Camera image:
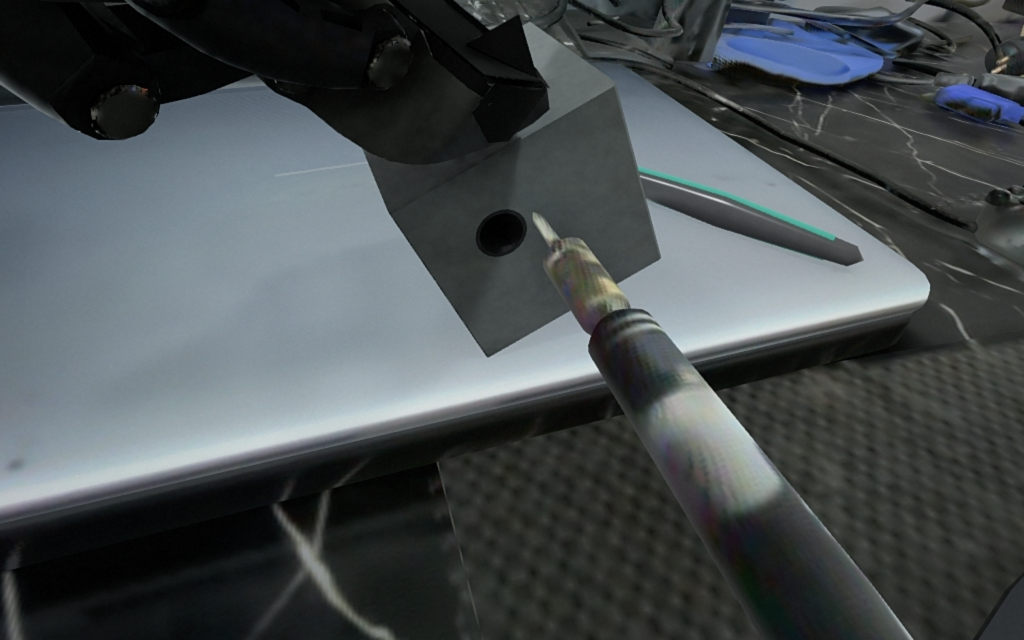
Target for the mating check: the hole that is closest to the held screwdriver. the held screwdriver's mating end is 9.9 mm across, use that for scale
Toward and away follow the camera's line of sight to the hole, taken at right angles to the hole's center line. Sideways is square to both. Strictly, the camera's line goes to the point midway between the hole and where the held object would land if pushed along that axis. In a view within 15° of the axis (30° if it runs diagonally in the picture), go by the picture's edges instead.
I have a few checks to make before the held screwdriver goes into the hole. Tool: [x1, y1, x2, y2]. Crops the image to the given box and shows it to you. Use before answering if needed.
[440, 90, 650, 300]
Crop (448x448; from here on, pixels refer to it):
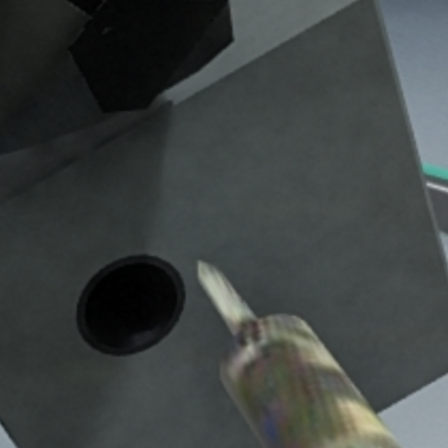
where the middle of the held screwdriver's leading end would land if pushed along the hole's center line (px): [184, 242]
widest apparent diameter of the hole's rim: 99 px
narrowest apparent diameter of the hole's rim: 79 px
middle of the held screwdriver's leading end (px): [197, 259]
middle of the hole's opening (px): [131, 306]
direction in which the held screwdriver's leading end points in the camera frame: [-0.33, -0.63, 0.70]
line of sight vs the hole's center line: 37°

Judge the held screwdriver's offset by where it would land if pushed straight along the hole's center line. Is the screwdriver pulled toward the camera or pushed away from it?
pulled

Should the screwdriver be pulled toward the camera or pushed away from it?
pushed
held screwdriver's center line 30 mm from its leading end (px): [315, 426]
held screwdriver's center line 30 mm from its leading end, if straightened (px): [320, 420]

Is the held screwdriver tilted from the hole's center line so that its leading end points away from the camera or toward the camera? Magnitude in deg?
toward, 1°
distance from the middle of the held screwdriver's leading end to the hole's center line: 9 mm
